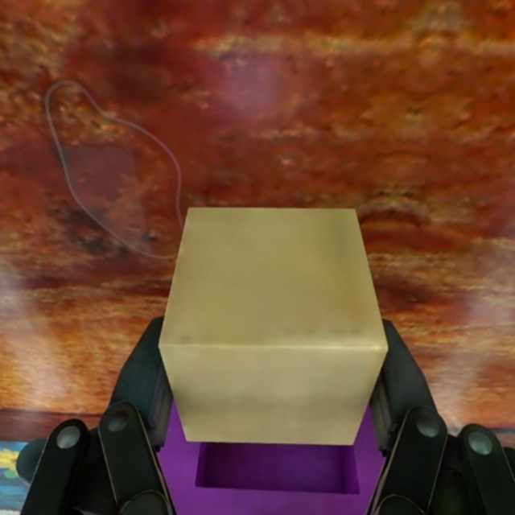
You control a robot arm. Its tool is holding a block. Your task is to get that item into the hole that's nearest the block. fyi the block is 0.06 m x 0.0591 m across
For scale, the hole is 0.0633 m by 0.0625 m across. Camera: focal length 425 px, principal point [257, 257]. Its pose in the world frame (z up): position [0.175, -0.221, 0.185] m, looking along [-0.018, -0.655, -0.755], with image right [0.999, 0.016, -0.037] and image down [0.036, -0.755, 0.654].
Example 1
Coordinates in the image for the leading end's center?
[269, 370]

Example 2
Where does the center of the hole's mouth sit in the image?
[276, 414]

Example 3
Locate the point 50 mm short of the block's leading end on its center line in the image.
[271, 288]

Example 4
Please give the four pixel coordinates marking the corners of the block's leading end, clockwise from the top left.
[203, 312], [334, 314], [353, 445], [185, 442]

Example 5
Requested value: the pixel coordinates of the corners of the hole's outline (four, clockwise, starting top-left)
[212, 352], [341, 357], [360, 494], [193, 487]

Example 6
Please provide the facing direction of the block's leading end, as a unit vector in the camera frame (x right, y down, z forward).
[0.00, 0.72, 0.70]

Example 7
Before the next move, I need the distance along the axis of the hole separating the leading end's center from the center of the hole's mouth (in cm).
2.47 cm

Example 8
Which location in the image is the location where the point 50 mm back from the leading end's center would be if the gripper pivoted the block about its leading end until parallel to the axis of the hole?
[274, 282]

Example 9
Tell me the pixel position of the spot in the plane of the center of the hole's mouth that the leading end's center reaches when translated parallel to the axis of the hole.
[267, 402]

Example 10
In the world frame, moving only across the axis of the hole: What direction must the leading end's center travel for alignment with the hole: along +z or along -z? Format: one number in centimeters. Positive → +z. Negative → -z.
0.52

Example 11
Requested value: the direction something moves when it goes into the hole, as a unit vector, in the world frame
[0.00, -1.00, 0.00]

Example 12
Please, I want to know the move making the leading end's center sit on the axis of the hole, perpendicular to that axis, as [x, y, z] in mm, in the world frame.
[4.3, 0.0, 5.2]

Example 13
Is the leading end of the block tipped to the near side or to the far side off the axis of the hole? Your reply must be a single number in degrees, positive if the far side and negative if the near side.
3

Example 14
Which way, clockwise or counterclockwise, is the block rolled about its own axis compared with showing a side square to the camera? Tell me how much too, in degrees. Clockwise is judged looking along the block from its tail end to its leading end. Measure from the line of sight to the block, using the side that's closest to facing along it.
counterclockwise, 1 degree

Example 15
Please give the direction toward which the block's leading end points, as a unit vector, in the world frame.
[0.02, -1.00, -0.06]

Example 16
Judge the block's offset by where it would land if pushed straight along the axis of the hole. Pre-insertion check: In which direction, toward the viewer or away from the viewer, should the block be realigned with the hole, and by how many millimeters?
Toward the viewer, 4.9 mm

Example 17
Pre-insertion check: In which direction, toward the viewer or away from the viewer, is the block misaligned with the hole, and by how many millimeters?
Away from the viewer, 4.9 mm
